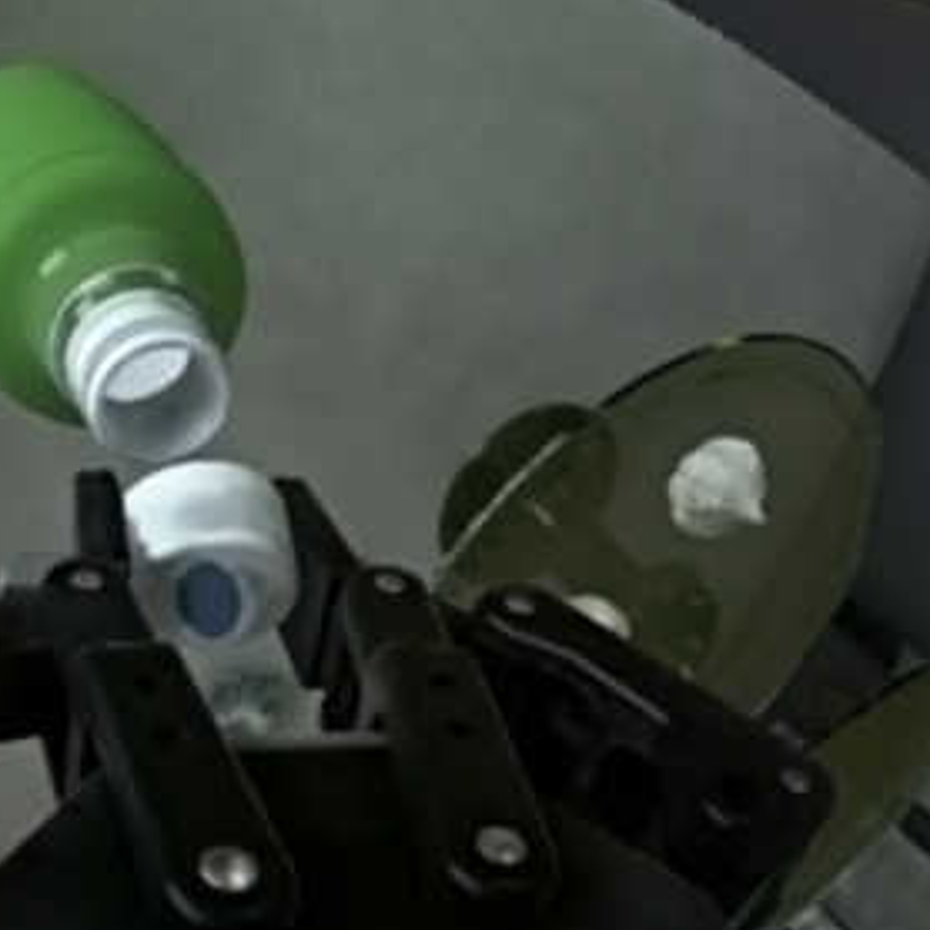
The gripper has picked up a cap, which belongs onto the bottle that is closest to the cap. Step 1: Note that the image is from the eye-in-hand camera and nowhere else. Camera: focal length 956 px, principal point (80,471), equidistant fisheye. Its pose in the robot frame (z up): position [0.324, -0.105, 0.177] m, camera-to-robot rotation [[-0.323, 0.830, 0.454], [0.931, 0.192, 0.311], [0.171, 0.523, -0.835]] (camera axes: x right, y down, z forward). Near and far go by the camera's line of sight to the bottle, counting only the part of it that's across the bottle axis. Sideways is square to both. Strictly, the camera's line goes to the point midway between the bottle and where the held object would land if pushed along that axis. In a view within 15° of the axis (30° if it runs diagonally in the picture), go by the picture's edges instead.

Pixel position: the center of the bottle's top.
(164,406)
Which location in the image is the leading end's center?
(198,524)
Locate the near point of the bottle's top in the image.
(134,347)
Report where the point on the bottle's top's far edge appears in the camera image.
(190,460)
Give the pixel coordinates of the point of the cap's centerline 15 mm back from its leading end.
(208,592)
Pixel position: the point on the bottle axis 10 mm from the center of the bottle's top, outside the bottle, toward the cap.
(178,434)
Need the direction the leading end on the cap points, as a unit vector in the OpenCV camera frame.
[-0.03, -0.69, 0.72]
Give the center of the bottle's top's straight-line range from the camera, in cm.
16.8 cm
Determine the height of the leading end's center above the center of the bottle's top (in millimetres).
15 mm
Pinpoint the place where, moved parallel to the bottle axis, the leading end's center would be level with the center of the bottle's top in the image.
(175,478)
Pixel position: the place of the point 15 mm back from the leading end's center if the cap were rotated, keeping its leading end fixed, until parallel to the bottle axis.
(223,578)
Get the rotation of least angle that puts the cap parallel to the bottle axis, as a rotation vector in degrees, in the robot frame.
[-4, -14, 0]
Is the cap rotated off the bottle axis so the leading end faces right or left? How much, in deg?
right, 12°
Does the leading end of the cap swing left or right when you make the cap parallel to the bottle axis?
left
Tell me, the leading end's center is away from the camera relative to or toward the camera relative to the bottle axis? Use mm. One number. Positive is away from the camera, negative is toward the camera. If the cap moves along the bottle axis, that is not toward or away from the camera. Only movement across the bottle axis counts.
15
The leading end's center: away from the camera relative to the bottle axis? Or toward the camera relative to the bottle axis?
away
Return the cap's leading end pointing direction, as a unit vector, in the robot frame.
[-0.24, 0.07, -0.97]
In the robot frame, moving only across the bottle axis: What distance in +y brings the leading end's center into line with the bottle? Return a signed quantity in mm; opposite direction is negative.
-8
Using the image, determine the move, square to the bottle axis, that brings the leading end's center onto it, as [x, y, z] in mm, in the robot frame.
[-13.4, -7.8, 0.0]
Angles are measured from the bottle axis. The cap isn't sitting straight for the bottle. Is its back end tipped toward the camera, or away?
Away
